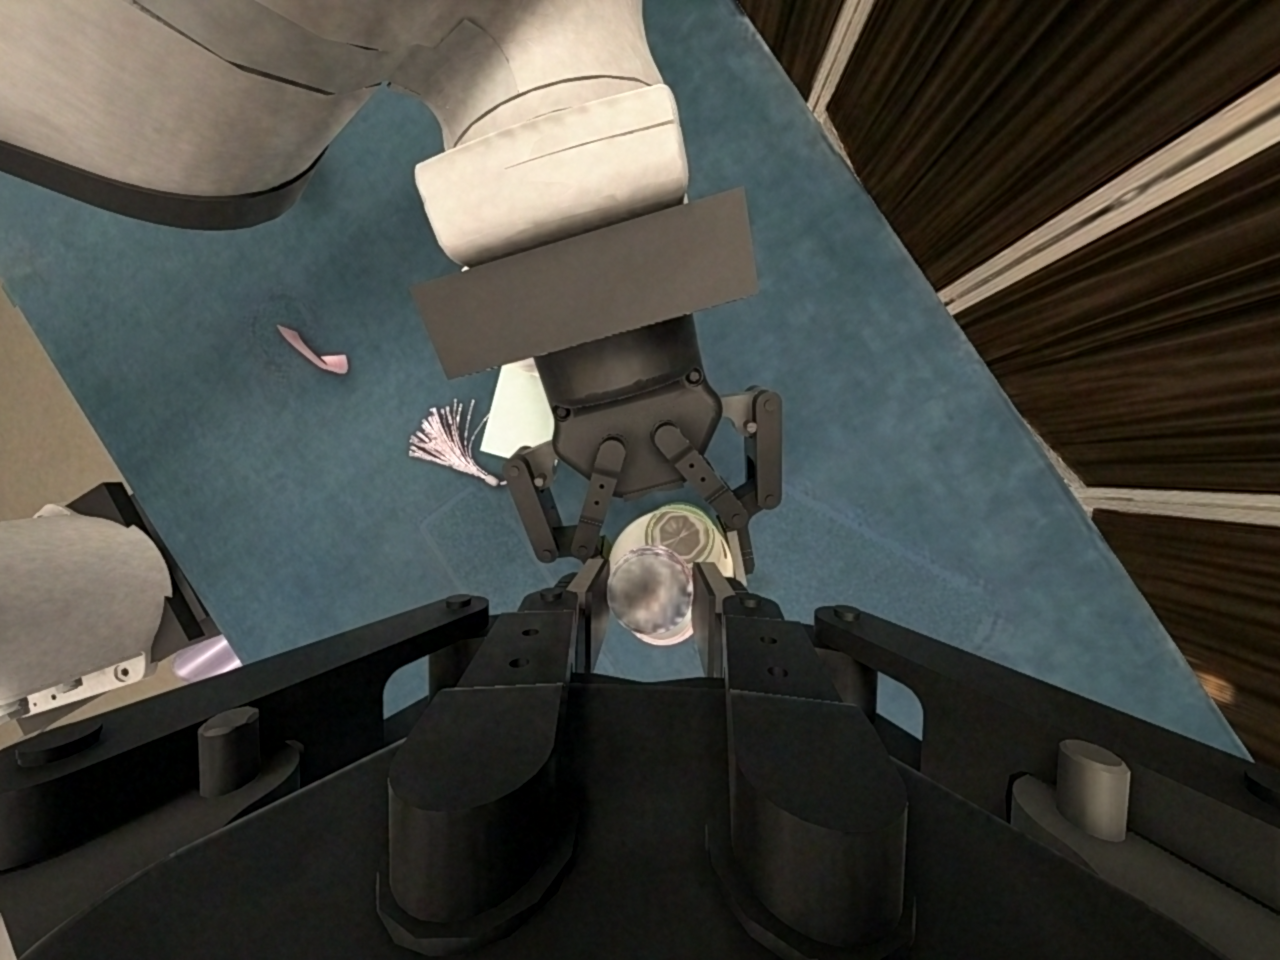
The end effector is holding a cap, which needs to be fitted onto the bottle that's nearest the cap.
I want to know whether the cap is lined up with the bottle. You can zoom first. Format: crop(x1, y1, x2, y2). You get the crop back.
crop(540, 450, 770, 680)
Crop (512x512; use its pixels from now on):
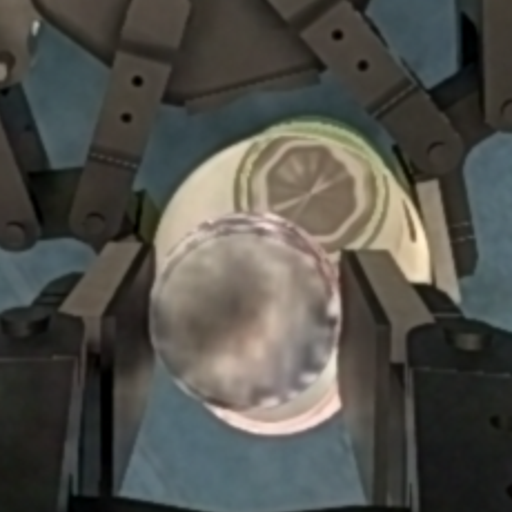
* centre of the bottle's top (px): [268, 354]
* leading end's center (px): [247, 304]
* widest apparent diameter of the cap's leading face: 188 px
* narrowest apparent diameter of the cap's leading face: 184 px
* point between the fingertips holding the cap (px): [246, 327]
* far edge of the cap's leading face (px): [239, 396]
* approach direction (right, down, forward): [0.07, -0.03, 1.00]
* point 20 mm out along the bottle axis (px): [266, 406]
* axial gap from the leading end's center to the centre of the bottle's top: 5.3 mm
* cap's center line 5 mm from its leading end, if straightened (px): [246, 314]
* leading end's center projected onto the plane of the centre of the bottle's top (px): [248, 294]

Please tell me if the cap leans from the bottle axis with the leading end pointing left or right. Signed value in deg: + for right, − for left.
-2

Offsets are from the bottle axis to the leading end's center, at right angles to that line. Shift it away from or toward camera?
Away
